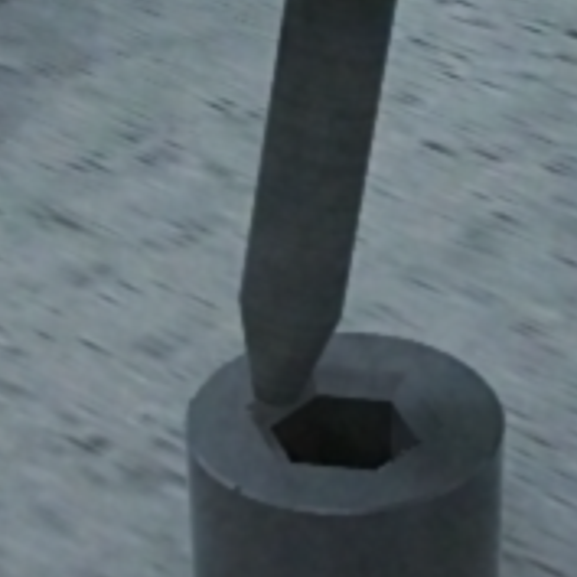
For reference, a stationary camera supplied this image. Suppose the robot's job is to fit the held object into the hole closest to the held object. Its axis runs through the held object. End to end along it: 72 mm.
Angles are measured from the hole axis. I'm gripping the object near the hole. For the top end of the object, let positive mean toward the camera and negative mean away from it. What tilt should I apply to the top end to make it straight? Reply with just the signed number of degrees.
9
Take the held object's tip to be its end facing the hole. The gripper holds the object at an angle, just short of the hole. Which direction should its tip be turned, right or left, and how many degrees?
Right, 10 degrees
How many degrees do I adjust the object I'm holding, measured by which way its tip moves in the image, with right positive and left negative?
10°
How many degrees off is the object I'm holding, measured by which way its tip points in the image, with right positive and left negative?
-10°
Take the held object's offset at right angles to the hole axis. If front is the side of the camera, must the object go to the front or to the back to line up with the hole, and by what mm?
To the back, 2.8 mm.
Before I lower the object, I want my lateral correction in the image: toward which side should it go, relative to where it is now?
The right.
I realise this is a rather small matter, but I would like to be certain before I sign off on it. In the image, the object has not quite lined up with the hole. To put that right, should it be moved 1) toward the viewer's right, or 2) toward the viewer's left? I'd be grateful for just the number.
1
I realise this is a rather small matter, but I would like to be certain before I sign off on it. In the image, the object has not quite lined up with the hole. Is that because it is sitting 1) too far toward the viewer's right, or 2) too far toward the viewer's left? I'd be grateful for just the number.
2
